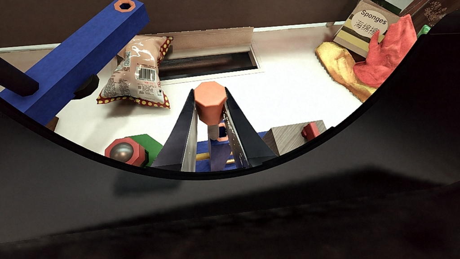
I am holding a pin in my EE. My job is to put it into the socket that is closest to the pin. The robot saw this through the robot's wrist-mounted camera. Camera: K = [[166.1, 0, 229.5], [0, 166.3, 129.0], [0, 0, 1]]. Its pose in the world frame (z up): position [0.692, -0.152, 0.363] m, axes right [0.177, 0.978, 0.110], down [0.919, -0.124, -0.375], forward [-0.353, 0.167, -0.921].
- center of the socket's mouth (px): [221, 131]
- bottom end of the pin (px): [214, 137]
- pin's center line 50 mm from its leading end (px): [211, 110]
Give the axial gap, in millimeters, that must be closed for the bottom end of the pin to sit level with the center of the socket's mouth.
Hard to tell from this far: roughly 0 to 13 mm. A closer look would settle it.
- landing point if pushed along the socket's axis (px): [214, 137]
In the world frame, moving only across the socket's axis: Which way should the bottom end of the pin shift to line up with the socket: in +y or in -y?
+y
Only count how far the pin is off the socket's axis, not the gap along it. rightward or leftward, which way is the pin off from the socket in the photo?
leftward
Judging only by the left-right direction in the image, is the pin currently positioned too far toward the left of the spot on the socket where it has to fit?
Yes
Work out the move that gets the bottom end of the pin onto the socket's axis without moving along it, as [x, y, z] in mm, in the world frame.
[-5.0, 8.4, 0.0]
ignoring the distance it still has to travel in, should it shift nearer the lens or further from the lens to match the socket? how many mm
further from the lens, 7.0 mm
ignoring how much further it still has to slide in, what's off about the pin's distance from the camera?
it's too close
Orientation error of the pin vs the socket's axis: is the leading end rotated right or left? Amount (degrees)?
right, 4 degrees
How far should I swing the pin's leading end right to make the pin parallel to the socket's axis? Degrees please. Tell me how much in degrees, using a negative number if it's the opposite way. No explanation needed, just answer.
-4
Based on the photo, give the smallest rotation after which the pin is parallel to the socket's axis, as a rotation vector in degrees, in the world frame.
[-3, 5, 0]
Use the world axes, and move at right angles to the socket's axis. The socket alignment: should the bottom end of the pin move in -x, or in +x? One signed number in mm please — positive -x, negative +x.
5.0
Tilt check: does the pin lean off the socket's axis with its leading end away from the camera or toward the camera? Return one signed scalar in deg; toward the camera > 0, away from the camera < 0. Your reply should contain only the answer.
4
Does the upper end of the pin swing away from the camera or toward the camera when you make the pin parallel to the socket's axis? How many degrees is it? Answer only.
toward, 4 degrees
